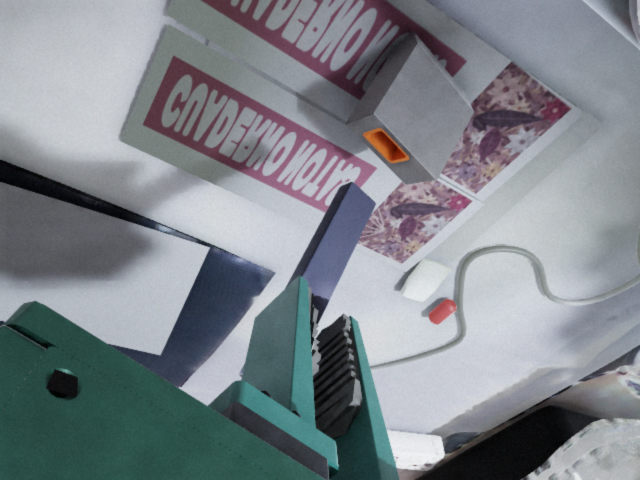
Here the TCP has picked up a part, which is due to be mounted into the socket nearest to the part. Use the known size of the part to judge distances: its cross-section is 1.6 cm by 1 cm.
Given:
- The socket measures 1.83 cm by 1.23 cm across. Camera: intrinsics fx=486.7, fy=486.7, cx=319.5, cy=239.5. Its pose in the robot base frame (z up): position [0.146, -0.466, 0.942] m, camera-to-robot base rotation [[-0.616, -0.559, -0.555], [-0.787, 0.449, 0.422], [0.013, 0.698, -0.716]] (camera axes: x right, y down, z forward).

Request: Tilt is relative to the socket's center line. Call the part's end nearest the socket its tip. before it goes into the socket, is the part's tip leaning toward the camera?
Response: no
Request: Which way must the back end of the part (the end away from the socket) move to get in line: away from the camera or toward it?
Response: Away from the camera
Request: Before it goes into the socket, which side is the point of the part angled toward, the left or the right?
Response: It's angled toward the left.
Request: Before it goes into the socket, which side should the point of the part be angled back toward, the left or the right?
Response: It should be angled back toward the right.
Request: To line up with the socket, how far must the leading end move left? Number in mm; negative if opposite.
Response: +0.5
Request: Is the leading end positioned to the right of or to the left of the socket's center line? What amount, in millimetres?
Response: 0.5 mm right
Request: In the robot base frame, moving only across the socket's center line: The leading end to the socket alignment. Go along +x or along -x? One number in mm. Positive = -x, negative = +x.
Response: +1.1
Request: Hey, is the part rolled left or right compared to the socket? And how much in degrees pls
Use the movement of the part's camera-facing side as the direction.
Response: 2.6° left
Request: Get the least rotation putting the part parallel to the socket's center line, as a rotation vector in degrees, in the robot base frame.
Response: [-9, -2, 2]
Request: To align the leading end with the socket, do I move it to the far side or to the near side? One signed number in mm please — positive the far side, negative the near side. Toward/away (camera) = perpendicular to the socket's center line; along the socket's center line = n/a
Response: +2.5
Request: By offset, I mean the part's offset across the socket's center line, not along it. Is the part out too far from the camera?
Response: No
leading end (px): (358, 194)
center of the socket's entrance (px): (386, 146)
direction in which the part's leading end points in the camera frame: [0.42, -0.79, 0.44]
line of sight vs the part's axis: 57.0°
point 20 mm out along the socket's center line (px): (365, 179)
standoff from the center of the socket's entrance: 29.4 mm
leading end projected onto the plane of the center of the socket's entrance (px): (388, 144)
